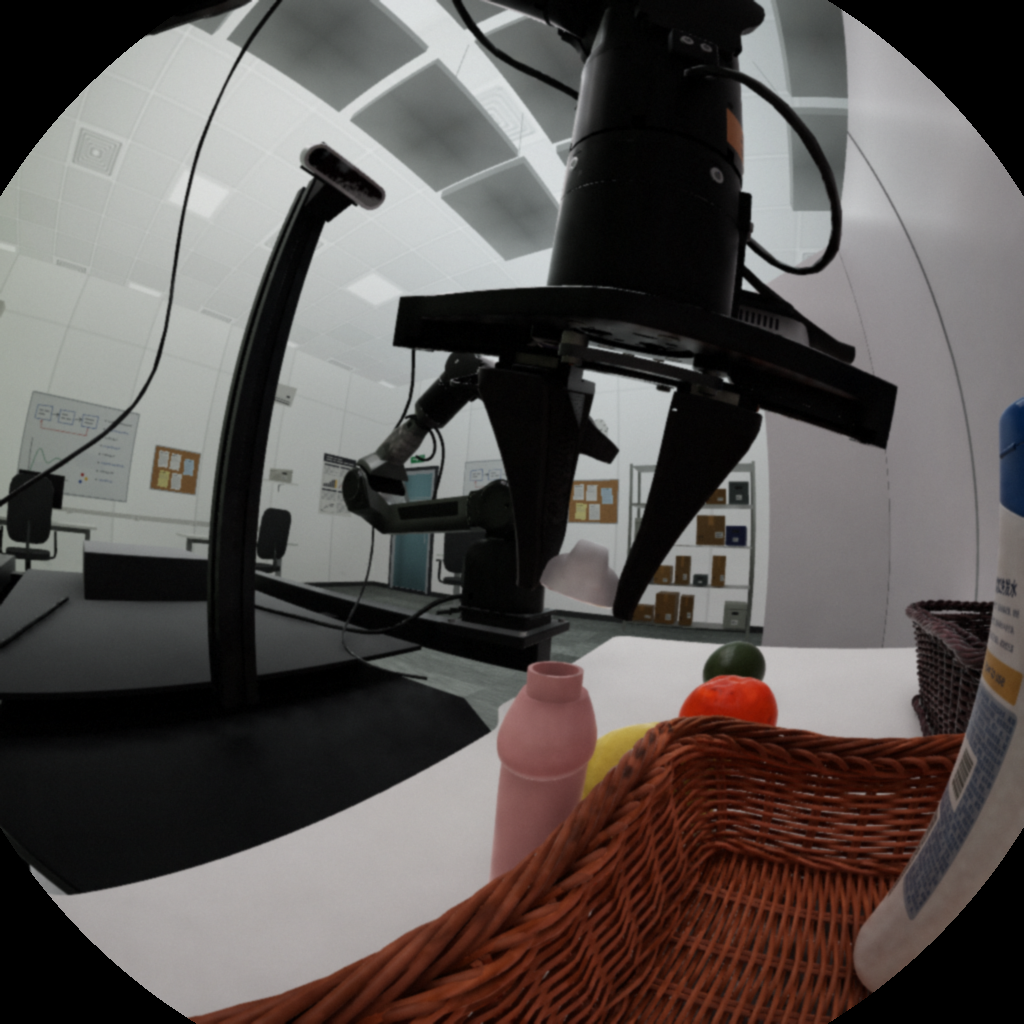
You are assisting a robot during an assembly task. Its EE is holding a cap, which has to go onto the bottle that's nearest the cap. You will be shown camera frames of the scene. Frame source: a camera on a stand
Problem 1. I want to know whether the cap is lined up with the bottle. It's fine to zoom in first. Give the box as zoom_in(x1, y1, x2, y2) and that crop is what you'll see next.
zoom_in(490, 490, 680, 680)
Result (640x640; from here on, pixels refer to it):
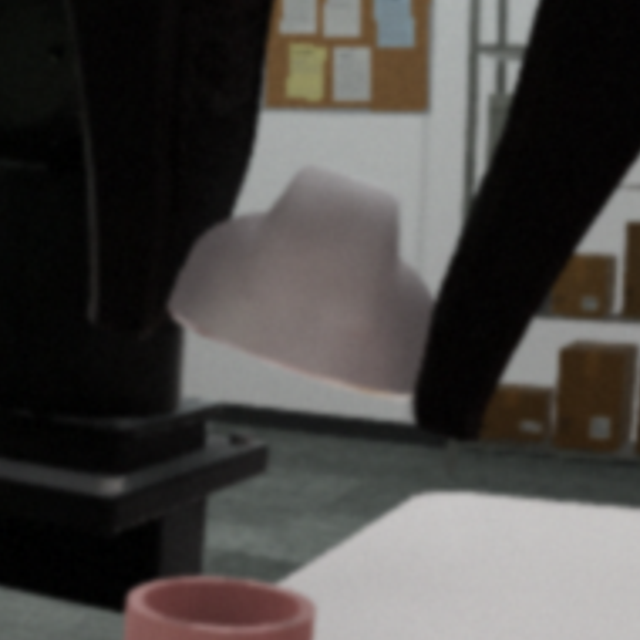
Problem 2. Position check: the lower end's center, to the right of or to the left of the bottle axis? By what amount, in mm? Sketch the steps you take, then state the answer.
Lower end at (292, 355), bottle at (221, 602)
Gap along the axis ≈ 24.9 mm
Pushed straight on, it lands at (275, 586)
Its miss has a component of 52.3 px to the right
Scale that way ≈ 9.73 px/mm
Offset = 52.3 / 9.73 = 5.4 mm
So: 5.4 mm right
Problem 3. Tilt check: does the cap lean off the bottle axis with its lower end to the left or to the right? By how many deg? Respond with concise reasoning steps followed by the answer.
Lower end at (292, 355)
10 mm back along its center line: (324, 263)
If it were straight, that would be at (298, 258)
The difference has a component of 26.5 px to the right
At about 9.67 px/mm, that's 26.5 / 9.67 = 2.7 mm
Its top leans asin(2.7 / 10) = 16° that way, so its lower end points to the left
So: 16° left
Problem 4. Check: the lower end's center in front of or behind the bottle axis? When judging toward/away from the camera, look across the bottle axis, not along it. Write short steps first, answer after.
Lower end at (292, 355), bottle at (221, 602)
Gap along the axis ≈ 24.9 mm
Pushed straight on, it lands at (275, 586)
Its miss has a component of 19.8 px away from the viewer
Scale that way ≈ 2.67 px/mm
Offset = 19.8 / 2.67 = 7.4 mm
So: Behind
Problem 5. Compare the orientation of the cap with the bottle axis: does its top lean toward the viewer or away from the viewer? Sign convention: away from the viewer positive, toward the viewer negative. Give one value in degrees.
-1
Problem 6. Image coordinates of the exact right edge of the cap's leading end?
(420, 397)
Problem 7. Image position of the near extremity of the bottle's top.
(216, 631)
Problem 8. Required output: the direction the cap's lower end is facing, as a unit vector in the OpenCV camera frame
[-0.32, 0.95, -0.02]
